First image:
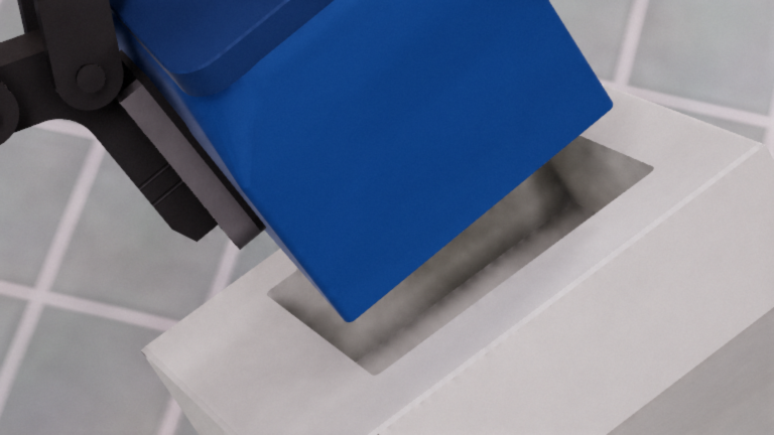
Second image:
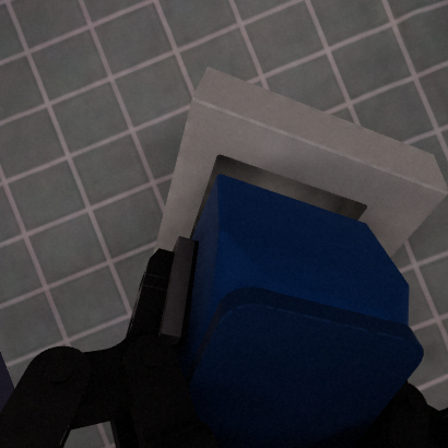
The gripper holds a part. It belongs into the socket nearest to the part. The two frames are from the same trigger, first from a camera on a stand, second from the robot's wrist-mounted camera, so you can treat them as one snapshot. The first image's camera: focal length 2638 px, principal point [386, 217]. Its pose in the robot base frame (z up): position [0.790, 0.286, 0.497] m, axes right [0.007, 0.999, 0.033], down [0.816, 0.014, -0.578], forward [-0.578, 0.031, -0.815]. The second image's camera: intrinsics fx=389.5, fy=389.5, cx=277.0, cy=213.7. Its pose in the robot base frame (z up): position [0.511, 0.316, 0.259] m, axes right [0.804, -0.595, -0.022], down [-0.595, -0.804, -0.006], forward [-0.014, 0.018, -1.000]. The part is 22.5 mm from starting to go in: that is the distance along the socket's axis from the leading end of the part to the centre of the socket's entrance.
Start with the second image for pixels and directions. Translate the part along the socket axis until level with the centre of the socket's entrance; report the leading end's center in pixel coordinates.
[269, 226]
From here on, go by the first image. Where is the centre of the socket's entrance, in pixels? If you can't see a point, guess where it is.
[451, 233]
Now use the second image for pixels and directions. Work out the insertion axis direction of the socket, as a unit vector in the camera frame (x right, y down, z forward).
[0.06, -0.67, 0.74]
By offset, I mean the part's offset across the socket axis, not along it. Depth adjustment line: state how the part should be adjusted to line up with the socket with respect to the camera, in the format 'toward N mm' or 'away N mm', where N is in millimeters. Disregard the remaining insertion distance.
away 4.6 mm
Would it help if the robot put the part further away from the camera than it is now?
Yes
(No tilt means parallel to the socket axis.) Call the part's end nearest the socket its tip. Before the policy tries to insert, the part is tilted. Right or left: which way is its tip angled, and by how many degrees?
Left, 11 degrees
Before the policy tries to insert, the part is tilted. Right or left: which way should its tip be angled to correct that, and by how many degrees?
Right, 11 degrees
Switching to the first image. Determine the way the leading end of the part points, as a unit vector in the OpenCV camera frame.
[0.46, 0.63, 0.63]
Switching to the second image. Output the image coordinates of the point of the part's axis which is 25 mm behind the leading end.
[274, 308]
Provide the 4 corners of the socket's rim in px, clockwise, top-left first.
[217, 153], [368, 205], [305, 291], [183, 256]
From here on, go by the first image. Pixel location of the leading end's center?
[406, 140]
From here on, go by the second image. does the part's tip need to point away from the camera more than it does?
no
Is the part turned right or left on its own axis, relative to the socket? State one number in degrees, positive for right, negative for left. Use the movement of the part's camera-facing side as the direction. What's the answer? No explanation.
4
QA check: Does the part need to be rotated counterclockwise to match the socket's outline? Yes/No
Yes
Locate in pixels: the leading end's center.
[265, 265]
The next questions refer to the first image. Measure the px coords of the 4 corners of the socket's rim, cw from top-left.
[264, 293], [518, 109], [656, 168], [374, 377]
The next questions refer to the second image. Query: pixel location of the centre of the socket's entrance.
[268, 233]
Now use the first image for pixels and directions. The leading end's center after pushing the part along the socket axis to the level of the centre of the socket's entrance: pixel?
[465, 235]
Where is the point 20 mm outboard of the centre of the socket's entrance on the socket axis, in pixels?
[399, 150]
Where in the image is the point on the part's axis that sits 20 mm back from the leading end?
[356, 70]
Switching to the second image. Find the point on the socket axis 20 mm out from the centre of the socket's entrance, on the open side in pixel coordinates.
[264, 267]
